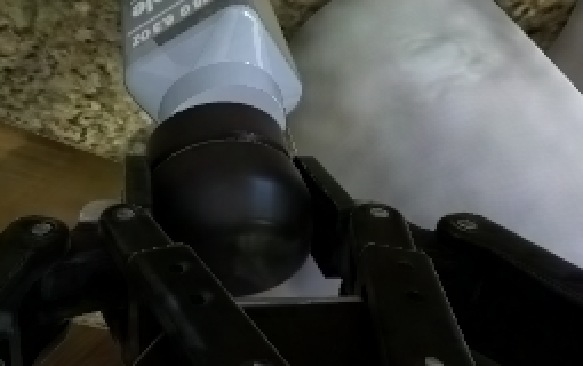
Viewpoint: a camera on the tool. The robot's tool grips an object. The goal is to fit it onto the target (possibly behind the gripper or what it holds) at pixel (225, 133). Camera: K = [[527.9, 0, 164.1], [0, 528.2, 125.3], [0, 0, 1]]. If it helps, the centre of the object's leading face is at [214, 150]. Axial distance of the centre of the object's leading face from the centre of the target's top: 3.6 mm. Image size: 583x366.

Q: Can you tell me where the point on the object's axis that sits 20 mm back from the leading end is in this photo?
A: [222, 200]
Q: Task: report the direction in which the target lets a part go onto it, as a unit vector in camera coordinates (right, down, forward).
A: [-0.08, -0.70, 0.71]
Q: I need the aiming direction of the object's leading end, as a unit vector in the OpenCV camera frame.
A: [-0.06, -0.73, 0.68]
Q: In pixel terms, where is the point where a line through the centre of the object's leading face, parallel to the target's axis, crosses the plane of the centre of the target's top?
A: [212, 143]
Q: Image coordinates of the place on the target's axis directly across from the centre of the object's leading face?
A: [227, 141]
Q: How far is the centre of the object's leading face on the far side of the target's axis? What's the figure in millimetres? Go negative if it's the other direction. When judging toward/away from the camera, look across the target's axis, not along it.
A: +3
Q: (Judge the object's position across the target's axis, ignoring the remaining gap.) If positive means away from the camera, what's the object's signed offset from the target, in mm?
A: +3 mm
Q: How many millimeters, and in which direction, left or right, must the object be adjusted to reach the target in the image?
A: 5 mm, right
